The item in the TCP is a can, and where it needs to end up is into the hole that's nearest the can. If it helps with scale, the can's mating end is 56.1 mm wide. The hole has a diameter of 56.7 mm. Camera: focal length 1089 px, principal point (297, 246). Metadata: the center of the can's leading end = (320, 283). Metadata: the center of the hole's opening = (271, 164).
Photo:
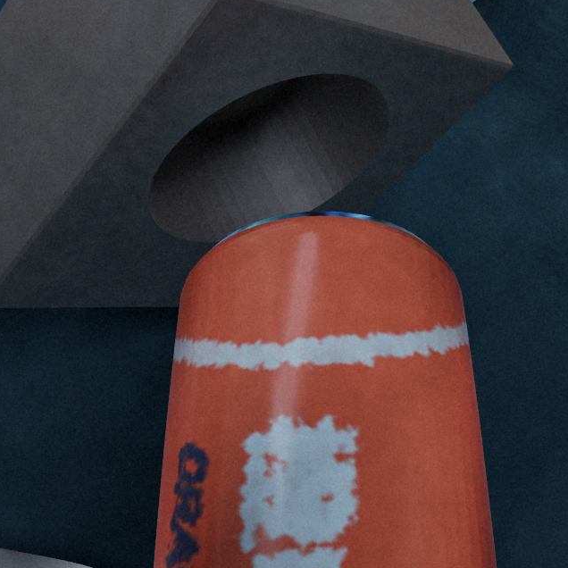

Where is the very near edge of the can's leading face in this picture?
(294, 209)
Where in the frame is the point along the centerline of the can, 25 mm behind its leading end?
(322, 397)
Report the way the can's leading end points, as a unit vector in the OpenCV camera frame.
[0.00, -0.82, 0.57]
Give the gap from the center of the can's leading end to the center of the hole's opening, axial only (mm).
34
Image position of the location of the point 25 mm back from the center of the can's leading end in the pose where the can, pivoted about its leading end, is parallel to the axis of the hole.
(375, 393)
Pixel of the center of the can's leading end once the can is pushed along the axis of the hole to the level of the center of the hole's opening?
(253, 149)
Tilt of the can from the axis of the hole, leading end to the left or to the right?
Right
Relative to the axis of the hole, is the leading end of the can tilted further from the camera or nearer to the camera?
Further
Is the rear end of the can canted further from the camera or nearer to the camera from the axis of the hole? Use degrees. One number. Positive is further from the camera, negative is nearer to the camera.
-12
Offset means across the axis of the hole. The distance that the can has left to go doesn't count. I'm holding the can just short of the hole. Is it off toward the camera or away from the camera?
It's off toward the camera.
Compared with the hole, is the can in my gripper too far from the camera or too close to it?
It's too close to the camera.
